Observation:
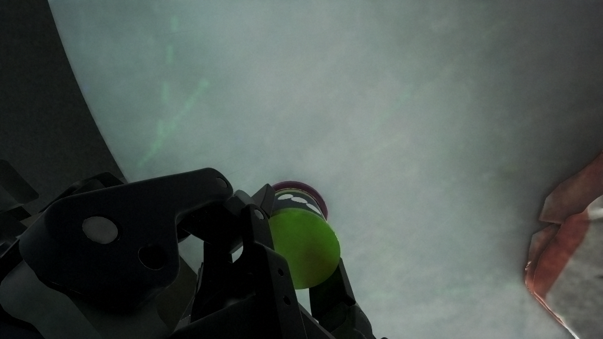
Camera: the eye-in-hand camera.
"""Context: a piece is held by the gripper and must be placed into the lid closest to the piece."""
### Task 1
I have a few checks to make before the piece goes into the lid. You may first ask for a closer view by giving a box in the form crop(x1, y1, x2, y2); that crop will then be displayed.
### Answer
crop(220, 150, 350, 280)
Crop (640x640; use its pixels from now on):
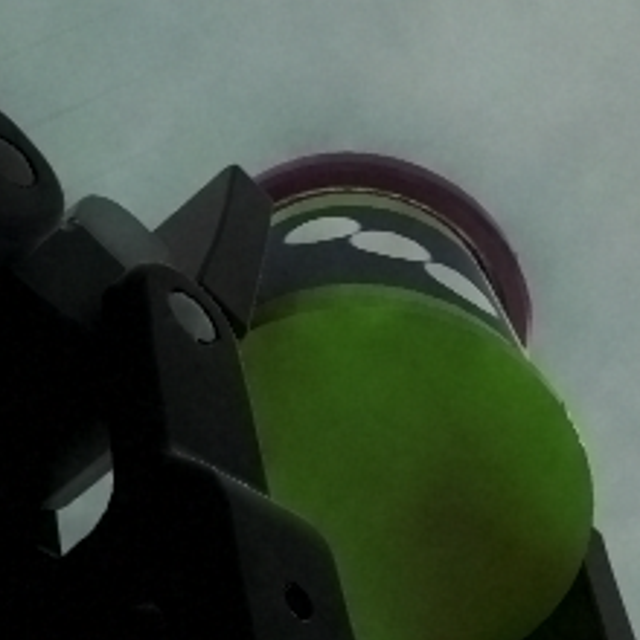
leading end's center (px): (356, 310)
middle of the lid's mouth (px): (356, 324)
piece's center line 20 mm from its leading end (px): (354, 379)
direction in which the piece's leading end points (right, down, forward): [-0.02, -0.27, 0.96]
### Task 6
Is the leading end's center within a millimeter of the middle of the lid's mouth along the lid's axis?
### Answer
no
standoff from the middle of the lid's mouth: 4.9 mm
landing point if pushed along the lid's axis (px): (359, 295)
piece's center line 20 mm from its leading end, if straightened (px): (345, 379)
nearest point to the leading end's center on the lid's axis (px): (354, 339)
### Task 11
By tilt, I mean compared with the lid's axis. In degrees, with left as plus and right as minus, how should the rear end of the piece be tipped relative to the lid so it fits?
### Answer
+3°
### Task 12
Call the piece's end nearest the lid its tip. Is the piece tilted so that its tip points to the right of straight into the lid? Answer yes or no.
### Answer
no
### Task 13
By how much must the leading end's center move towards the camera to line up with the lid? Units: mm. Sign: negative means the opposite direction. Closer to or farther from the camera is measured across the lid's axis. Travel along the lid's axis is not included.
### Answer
-4.5
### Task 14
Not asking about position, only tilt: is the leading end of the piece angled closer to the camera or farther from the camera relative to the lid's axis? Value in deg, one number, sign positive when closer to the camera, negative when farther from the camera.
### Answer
-1
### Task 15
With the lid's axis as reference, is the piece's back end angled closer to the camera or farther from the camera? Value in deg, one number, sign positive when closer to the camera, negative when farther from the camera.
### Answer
1
